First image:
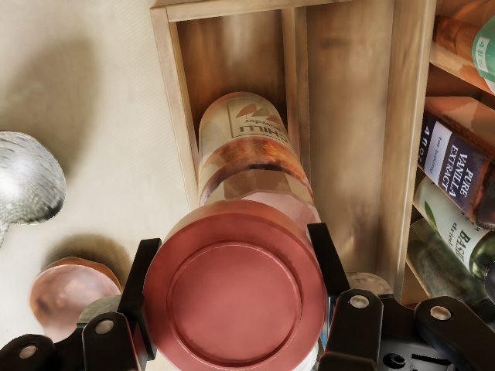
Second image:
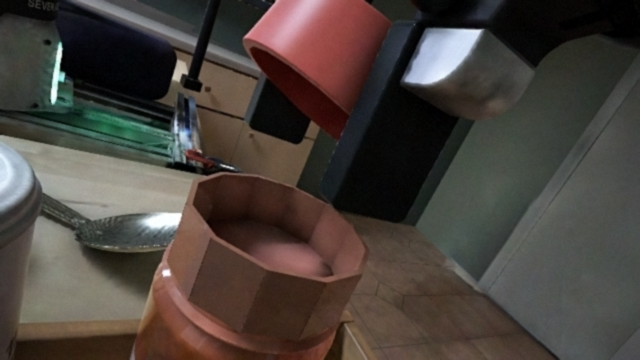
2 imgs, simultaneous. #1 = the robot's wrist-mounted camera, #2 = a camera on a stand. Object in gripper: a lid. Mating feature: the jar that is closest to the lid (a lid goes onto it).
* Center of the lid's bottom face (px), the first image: [236, 280]
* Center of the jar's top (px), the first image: [263, 242]
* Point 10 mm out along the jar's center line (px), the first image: [267, 258]
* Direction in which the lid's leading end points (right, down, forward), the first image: [0.01, -0.14, 0.99]
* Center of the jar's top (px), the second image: [284, 216]
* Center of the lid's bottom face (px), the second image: [322, 115]
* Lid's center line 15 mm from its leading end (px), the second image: [357, 74]
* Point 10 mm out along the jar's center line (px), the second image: [298, 183]
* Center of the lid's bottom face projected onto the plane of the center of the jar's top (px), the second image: [287, 197]
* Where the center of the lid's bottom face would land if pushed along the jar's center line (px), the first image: [231, 234]

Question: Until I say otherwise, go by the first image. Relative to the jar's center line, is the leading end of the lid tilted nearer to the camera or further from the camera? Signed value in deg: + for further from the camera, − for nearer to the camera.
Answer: 22.3

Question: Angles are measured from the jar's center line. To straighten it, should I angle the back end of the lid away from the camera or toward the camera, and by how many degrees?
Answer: Away from the camera, 22.3 degrees

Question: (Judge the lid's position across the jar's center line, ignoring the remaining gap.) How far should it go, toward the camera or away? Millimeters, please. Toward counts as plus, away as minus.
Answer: -6 mm

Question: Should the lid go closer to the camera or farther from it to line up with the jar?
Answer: Farther

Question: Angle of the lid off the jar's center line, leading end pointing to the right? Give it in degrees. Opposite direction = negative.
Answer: 3.0

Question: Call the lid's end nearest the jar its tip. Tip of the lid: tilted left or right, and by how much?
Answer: Right by 3.0°

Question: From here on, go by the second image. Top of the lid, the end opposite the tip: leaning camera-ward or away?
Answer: Away

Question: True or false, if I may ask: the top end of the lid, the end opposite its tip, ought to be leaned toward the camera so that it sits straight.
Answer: True
